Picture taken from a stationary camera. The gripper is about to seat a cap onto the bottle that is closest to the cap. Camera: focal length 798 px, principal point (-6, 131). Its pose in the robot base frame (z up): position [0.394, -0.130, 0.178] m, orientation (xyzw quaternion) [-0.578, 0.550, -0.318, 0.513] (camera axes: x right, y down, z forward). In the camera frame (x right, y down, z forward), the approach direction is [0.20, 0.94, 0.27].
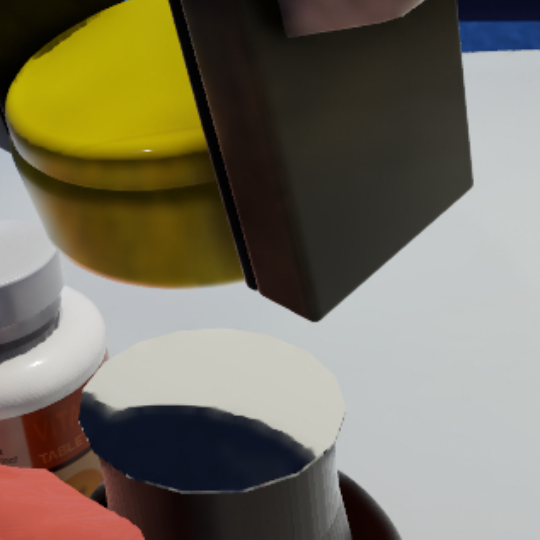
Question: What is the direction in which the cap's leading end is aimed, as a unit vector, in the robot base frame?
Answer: [0.21, -0.09, -0.97]
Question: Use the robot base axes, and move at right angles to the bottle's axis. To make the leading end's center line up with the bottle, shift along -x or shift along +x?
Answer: +x
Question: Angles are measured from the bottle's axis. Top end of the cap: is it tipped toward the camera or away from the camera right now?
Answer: toward
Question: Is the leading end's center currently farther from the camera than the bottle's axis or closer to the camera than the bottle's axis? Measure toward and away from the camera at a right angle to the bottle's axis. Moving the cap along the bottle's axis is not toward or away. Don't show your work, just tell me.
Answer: Closer
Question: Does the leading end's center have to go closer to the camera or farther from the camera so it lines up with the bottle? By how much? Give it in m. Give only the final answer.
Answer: 0.0113 m farther
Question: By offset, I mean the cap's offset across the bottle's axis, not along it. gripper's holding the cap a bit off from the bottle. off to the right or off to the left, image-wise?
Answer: to the right
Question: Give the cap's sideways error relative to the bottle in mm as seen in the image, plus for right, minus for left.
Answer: +4.3 mm
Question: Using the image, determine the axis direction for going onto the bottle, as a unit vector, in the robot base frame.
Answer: [0.00, 0.00, -1.00]
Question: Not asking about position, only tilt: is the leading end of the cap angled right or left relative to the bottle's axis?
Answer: Right
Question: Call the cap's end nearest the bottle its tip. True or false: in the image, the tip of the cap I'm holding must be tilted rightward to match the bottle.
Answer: False
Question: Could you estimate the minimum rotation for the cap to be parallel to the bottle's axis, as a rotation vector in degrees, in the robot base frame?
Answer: [5, 12, 0]
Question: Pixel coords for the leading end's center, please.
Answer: (209, 167)
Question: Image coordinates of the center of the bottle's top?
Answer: (205, 398)
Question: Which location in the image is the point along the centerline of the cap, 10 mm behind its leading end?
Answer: (189, 91)
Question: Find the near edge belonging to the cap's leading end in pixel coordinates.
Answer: (234, 284)
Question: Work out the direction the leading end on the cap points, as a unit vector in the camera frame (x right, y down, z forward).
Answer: [0.32, 0.84, 0.44]
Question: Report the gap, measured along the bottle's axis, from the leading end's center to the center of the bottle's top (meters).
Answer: 0.0384
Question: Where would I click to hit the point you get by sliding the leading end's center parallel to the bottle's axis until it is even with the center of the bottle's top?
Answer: (247, 452)
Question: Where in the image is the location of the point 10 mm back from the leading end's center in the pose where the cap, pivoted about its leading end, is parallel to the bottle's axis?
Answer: (197, 82)
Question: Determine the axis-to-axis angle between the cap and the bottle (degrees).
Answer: 13
